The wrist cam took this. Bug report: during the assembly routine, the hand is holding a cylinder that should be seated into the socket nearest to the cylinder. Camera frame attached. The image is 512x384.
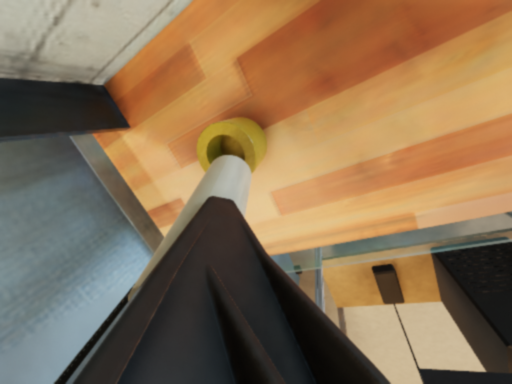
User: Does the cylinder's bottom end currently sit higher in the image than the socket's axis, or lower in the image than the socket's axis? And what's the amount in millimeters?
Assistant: lower, 6.5 mm

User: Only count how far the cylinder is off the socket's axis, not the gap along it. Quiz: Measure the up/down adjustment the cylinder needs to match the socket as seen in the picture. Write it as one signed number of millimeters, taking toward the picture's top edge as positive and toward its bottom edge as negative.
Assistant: +6.5 mm

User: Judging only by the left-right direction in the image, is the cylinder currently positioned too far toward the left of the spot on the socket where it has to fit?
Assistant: No

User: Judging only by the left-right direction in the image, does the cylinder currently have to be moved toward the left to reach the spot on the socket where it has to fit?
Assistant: Yes

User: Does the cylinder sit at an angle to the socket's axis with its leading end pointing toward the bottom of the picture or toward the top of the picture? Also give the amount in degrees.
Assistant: up, 6°
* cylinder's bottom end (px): (230, 175)
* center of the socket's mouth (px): (225, 155)
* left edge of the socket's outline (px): (206, 154)
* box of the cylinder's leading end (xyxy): [209, 154, 251, 193]
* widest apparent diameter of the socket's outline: 42 px
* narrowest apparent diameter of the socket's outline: 36 px
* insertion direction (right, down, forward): [0.26, -0.42, 0.87]
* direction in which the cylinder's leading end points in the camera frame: [0.06, -0.53, 0.85]
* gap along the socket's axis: 23.4 mm
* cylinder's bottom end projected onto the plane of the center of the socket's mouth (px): (241, 164)
